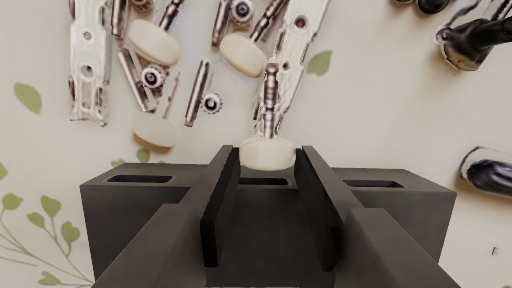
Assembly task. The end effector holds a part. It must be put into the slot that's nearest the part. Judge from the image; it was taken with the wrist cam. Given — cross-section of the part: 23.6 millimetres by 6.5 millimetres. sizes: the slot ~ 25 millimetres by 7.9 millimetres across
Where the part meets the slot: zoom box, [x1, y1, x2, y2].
[180, 30, 390, 240]
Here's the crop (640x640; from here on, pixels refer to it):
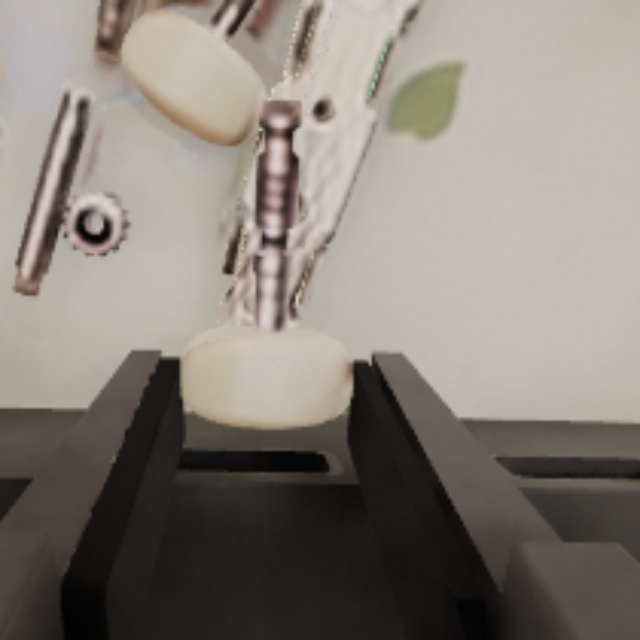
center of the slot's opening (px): (241, 460)
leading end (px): (264, 422)
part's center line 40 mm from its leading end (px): (276, 116)
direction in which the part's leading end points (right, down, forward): [-0.02, 0.95, 0.32]
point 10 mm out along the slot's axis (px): (243, 393)
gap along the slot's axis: 0.61 cm
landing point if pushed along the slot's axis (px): (262, 463)

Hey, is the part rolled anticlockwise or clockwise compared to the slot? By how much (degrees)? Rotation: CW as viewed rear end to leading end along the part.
clockwise, 3.0°

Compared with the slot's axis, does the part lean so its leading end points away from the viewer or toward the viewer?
away

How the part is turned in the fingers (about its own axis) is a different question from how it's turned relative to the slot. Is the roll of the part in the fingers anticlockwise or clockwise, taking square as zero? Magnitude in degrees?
anticlockwise, 0.7°

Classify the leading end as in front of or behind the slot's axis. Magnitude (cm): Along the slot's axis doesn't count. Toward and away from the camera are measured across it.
in front, 0.04 cm

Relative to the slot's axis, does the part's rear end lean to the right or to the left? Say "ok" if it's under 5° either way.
ok
